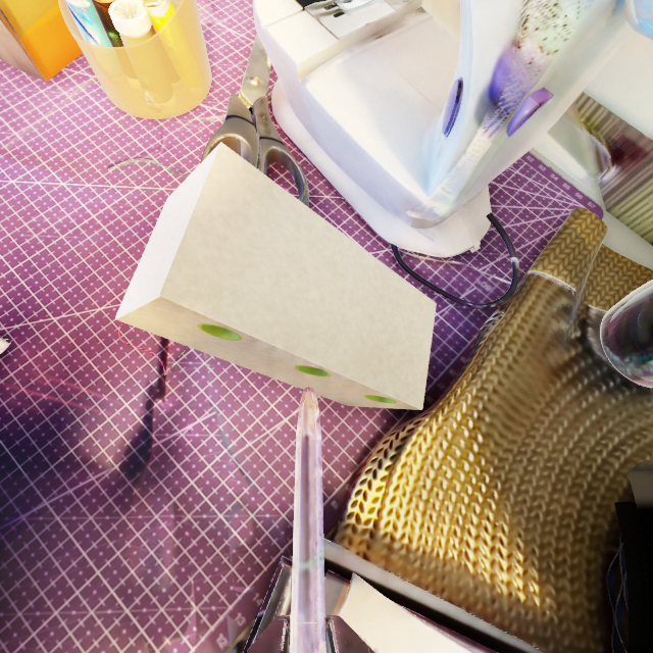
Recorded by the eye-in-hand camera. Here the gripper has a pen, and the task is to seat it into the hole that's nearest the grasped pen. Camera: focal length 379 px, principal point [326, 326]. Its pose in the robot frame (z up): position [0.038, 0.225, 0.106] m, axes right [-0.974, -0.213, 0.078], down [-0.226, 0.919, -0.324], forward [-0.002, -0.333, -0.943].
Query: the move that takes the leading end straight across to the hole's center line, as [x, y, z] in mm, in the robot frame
[0.0, 0.0, 0.0]

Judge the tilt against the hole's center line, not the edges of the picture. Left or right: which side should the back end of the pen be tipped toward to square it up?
Left

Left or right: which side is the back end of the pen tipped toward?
Right

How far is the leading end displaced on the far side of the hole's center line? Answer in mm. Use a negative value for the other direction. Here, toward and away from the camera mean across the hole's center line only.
0.0

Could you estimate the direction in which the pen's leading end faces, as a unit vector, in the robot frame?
[0.20, -0.91, -0.36]

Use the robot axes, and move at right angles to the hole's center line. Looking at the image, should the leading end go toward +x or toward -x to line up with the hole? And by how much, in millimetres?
0.0 mm

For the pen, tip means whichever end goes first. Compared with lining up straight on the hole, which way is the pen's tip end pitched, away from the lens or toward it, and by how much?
Away from the lens, 22°

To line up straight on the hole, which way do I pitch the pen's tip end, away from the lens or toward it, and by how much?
Toward the lens, 22°

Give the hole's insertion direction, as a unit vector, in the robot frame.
[0.00, -1.00, 0.00]

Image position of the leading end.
[309, 387]

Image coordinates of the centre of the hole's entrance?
[312, 371]

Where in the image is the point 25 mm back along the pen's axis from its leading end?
[308, 456]

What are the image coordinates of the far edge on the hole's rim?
[312, 374]

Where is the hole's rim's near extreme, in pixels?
[313, 367]

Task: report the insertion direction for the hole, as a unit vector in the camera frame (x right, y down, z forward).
[0.21, -0.92, 0.33]

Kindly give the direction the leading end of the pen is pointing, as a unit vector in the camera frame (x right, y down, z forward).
[-0.03, -0.76, 0.65]

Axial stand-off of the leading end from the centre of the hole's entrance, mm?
5.9 mm

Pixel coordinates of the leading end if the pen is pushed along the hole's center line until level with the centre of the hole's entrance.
[312, 371]

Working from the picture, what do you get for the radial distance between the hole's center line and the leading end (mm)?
0.0 mm
